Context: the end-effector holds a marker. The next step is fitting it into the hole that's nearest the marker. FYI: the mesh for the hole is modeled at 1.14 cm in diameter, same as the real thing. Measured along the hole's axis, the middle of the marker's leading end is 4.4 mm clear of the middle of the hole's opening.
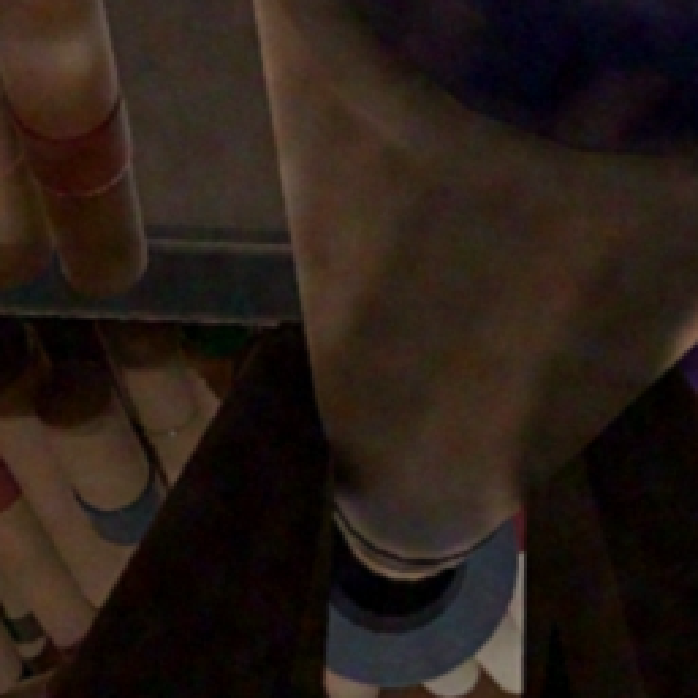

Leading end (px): [407, 513]
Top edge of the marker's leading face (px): [407, 446]
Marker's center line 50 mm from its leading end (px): [432, 439]
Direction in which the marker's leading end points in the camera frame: [-0.07, 0.23, 0.97]
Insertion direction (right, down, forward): [-0.05, 0.15, 0.99]
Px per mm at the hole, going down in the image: 13.4
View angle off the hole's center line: 2°
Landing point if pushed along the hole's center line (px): [407, 512]
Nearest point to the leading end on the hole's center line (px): [391, 558]
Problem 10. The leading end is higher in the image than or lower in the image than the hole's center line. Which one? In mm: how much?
Higher, 3.3 mm
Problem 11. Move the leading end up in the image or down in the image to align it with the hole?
Down
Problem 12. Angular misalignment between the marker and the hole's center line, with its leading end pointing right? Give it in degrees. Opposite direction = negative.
-1
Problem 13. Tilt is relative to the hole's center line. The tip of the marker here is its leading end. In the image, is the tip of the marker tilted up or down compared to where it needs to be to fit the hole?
down
